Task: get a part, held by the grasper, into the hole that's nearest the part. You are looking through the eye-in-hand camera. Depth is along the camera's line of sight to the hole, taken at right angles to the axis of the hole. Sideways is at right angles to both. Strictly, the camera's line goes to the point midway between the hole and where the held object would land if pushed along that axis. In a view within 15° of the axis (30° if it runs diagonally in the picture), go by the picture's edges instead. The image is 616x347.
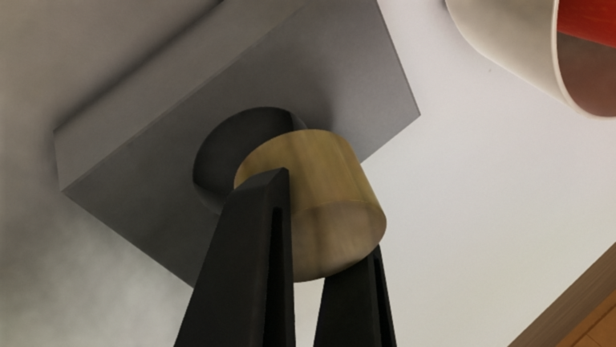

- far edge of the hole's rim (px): (285, 201)
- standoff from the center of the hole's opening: 0.0119 m
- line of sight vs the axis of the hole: 38 deg
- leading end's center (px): (295, 175)
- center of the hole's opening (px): (256, 166)
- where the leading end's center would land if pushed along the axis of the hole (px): (276, 152)
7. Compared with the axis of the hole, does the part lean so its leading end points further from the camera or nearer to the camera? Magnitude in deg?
nearer, 8 deg
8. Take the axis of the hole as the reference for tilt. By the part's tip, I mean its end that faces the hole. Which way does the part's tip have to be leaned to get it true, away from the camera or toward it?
Away
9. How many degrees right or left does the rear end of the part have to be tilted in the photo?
15° right.
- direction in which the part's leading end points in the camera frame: [-0.28, -0.73, 0.62]
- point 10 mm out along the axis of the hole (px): (270, 185)
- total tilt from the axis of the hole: 17 deg
